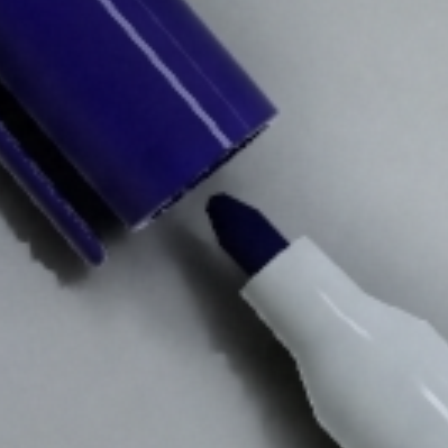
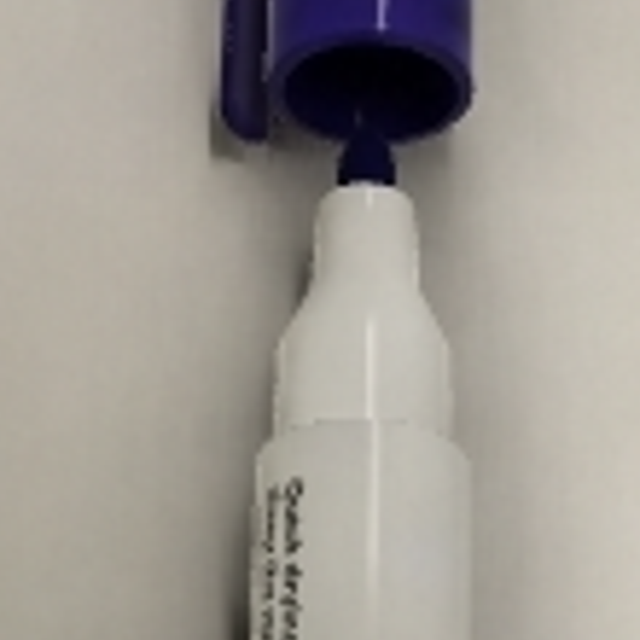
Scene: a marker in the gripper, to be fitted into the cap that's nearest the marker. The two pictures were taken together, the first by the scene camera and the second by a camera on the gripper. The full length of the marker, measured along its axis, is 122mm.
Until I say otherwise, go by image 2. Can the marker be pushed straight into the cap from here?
Not yet. Tilt the marker's rear end 5.1° farther from the camera, pivoting on its leading end. Then push it straight in.
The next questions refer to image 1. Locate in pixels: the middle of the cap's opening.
(207, 173)
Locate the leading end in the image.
(210, 196)
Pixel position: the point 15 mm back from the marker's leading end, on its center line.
(334, 330)
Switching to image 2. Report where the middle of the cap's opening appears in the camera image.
(370, 94)
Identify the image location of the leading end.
(367, 126)
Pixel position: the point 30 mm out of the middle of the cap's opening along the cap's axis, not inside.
(367, 470)
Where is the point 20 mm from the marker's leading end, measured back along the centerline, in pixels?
(364, 360)
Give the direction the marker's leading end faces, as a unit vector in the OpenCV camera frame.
[0.01, -0.95, 0.32]
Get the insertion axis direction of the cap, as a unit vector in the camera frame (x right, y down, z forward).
[0.00, -0.97, 0.23]
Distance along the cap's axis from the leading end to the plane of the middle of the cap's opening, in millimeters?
1.5 mm
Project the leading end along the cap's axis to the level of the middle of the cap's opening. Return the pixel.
(367, 108)
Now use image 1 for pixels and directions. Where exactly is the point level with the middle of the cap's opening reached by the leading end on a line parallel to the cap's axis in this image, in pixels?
(197, 181)
